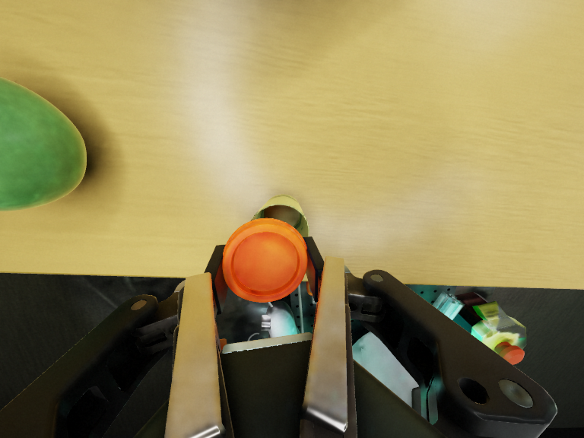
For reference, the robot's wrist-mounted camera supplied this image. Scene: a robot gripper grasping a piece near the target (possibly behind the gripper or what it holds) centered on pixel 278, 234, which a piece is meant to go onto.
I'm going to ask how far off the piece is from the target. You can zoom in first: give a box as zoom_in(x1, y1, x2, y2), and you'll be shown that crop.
zoom_in(200, 160, 340, 300)
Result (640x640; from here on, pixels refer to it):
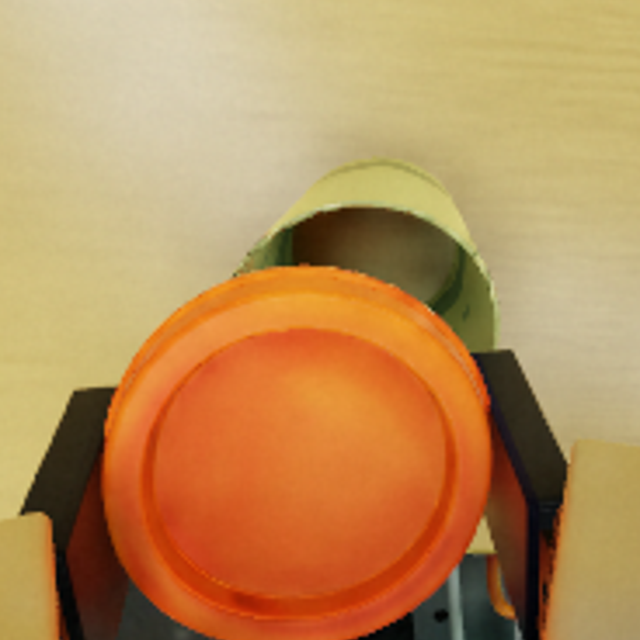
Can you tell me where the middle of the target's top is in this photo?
(360, 339)
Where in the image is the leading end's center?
(300, 453)
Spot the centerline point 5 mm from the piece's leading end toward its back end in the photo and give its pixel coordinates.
(299, 471)
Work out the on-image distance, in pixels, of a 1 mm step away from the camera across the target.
5.7
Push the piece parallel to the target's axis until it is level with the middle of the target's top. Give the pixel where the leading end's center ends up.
(307, 370)
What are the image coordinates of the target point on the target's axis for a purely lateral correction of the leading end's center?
(362, 418)
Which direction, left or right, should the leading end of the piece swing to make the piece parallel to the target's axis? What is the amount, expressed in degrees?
Right, 1°
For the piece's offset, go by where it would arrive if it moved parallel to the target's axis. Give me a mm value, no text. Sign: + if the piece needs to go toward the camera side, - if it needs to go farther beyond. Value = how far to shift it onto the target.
5.7
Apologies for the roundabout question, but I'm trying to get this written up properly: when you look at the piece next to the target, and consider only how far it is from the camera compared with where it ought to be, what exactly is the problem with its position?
It's too far from the camera
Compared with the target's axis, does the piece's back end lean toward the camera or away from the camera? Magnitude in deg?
Toward, 6°
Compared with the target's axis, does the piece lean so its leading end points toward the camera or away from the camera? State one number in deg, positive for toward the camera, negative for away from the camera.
-6
